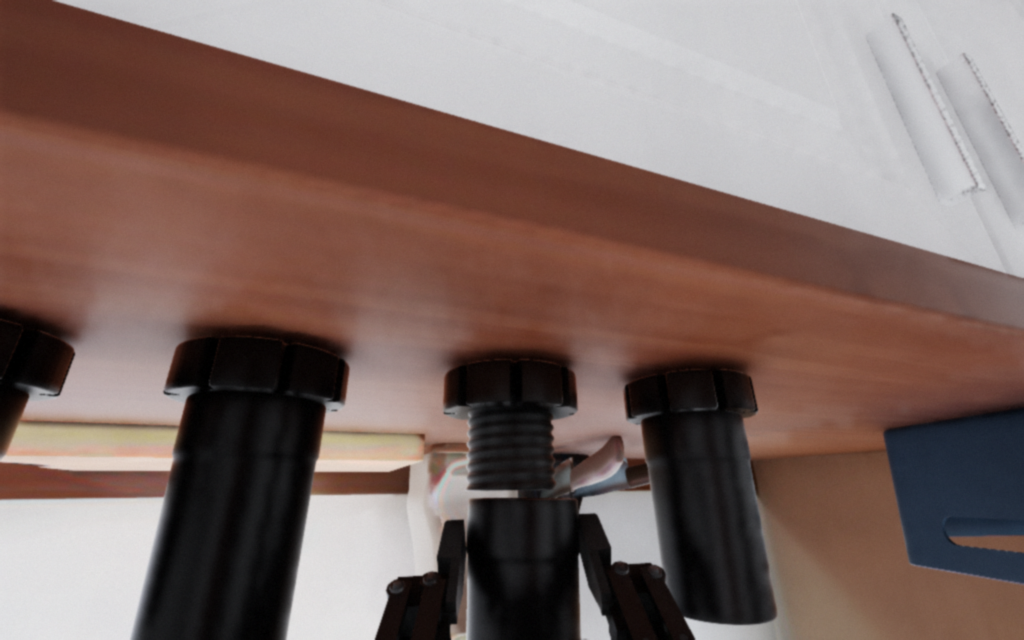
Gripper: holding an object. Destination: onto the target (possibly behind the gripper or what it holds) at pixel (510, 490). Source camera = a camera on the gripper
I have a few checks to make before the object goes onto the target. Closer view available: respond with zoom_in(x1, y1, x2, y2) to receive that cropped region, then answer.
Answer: zoom_in(400, 390, 650, 640)
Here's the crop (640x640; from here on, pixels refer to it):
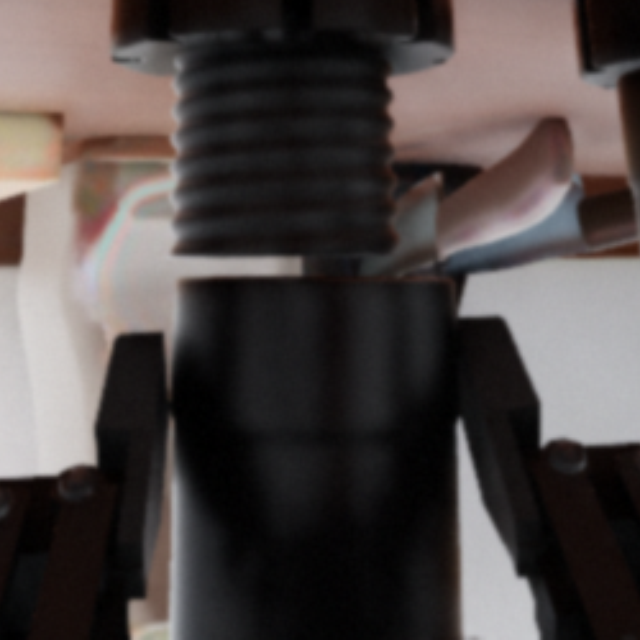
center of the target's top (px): (281, 257)
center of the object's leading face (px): (314, 277)
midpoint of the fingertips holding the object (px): (313, 380)
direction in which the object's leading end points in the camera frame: [0.00, -0.93, 0.37]
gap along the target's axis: 3.0 mm
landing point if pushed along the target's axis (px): (314, 256)
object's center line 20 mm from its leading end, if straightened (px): (317, 422)

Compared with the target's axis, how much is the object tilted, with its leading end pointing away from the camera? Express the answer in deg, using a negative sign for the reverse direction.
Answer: 0

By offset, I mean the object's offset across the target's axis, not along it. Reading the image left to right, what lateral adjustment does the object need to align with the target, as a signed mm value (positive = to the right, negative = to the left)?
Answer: -5.0 mm

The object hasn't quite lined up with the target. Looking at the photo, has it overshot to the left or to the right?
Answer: It has overshot to the right.
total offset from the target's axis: 6.1 mm
